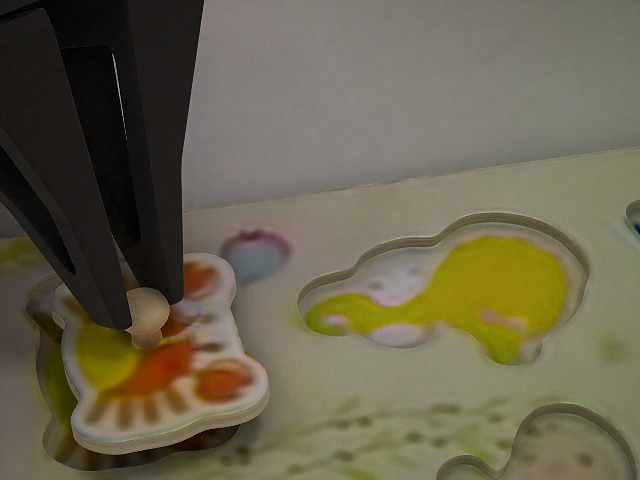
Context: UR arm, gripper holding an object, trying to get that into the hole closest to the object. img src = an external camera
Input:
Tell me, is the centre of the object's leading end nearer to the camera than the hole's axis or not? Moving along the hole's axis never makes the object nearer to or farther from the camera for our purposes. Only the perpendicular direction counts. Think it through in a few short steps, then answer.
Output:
Lower end at (157, 352), hole at (131, 358)
Gap along the axis ≈ 6.6 mm
Pushed straight in, it lands at (158, 371)
Its miss has a component of 14.1 px nearer to the camera
Scale that way ≈ 3.45 px/mm
Offset = 14.1 / 3.45 = 4.1 mm
So: Yes
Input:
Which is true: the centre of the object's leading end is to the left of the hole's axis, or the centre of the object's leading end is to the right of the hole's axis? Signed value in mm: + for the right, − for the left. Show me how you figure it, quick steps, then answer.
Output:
Lower end at (157, 352), hole at (131, 358)
Gap along the axis ≈ 6.6 mm
Pushed straight in, it lands at (158, 371)
Its miss has a component of 26.4 px to the right
Scale that way ≈ 4.42 px/mm
Offset = 26.4 / 4.42 = 6.0 mm
So: 6.0
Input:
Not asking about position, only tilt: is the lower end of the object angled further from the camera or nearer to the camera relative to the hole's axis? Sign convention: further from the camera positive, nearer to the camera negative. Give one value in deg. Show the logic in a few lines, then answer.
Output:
If it were straight, the object would be seen about 39° from end-on
It's seen about 48° from end-on
Its upper end leans 48 - 39 = 9° further from the camera, so its lower end points nearer to the camera
So: -9
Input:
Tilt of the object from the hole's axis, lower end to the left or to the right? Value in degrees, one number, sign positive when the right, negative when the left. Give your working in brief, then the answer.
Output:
Lower end at (157, 352)
10 mm back along its center line: (152, 319)
If it were straight, that would be at (157, 324)
The difference has a component of 4.6 px to the left
At about 4.57 px/mm, that's 4.6 / 4.57 = 1.0 mm
Its upper end leans asin(1.0 / 10) = 6° that way, so its lower end points to the right
So: 6
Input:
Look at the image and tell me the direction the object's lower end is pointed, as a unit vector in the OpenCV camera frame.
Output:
[0.07, 0.77, 0.63]
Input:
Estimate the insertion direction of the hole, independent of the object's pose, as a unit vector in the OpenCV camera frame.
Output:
[-0.05, 0.68, 0.74]
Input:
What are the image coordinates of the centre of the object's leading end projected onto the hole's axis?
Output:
(130, 339)
